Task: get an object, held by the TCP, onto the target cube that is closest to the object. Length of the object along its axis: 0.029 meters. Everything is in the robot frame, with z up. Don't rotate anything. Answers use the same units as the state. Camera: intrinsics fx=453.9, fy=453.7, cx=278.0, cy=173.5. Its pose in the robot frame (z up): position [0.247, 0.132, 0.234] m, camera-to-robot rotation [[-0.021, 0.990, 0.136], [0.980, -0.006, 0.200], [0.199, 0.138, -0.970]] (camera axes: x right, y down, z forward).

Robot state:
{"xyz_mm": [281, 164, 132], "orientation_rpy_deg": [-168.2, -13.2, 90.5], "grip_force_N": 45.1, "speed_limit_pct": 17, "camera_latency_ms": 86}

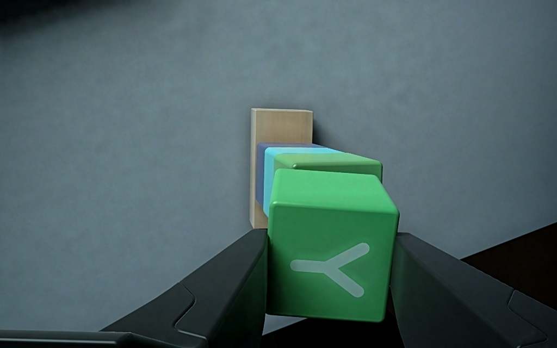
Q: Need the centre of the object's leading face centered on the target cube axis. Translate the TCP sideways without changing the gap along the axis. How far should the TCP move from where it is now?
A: [-1, 7, 0]
